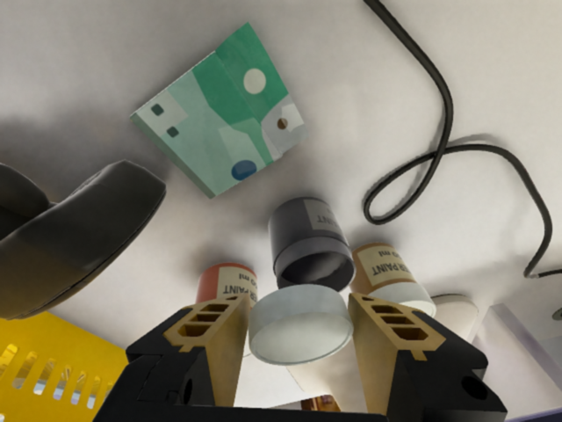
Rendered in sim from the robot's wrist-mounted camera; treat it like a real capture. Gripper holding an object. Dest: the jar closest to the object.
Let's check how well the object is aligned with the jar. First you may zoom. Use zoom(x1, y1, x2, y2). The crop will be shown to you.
zoom(190, 160, 430, 400)
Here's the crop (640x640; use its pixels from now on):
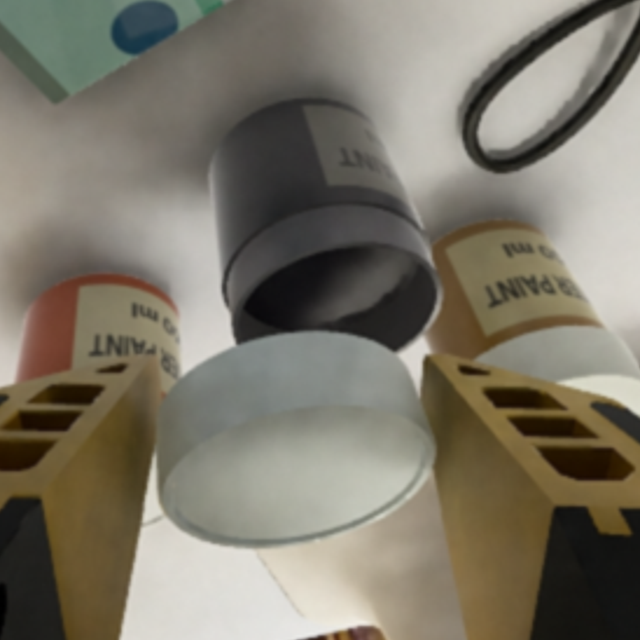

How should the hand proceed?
Shift the object 16 mm to the right and 4 mm toward the viewer. Then push it straight on.

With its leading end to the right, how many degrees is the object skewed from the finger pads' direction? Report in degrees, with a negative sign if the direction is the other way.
-9.7
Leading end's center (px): (286, 412)
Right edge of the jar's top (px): (443, 293)
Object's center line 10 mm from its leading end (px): (294, 458)
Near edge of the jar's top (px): (325, 245)
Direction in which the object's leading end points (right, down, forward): [-0.12, -0.59, 0.80]
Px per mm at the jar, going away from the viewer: 2.7
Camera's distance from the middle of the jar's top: 15.9 cm
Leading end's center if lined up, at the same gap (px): (357, 387)
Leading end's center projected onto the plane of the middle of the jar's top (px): (273, 340)
